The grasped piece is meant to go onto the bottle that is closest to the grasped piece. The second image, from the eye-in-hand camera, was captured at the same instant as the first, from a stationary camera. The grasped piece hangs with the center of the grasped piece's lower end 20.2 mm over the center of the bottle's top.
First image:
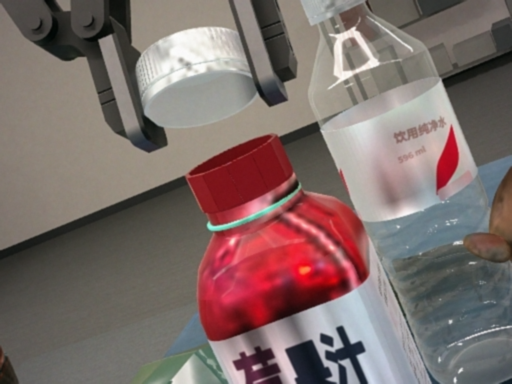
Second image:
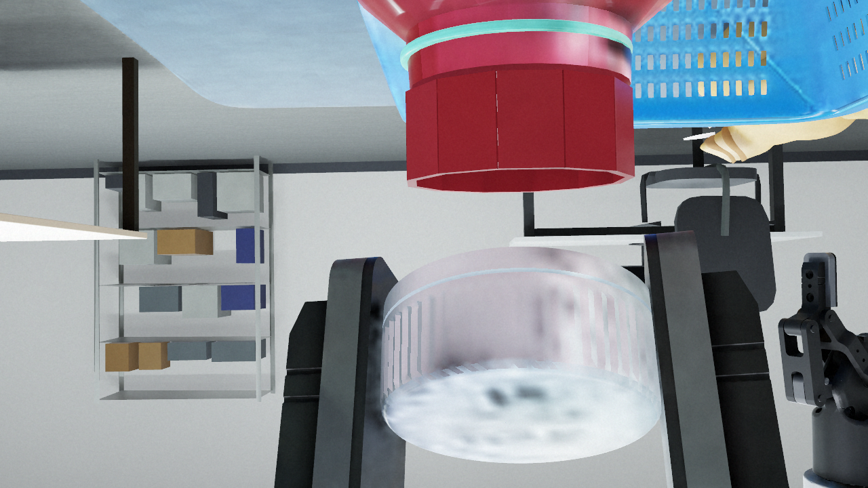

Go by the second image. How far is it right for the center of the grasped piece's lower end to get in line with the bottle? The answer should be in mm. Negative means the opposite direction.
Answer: 1
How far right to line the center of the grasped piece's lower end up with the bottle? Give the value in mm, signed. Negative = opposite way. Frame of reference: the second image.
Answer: 1
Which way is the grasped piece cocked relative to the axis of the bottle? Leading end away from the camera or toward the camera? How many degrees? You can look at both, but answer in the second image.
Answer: away, 29.4 degrees
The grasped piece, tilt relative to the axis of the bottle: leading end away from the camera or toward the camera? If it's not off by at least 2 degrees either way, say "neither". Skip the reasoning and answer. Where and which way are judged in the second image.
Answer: away
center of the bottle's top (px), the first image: (230, 155)
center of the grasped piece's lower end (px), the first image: (203, 100)
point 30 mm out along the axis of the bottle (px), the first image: (191, 73)
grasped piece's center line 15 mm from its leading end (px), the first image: (192, 61)
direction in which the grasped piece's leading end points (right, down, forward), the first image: [0.26, 0.92, -0.30]
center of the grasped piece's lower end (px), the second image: (517, 315)
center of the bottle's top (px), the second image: (517, 181)
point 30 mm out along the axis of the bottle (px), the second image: (522, 381)
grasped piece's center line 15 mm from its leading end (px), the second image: (519, 411)
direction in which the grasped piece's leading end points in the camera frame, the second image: [0.03, -0.85, 0.52]
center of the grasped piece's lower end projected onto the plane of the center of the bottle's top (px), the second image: (514, 181)
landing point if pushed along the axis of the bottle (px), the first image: (229, 155)
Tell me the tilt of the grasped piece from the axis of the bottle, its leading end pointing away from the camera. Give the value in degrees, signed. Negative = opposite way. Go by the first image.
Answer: -28.1
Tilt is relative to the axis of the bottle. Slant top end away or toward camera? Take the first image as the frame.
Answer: toward
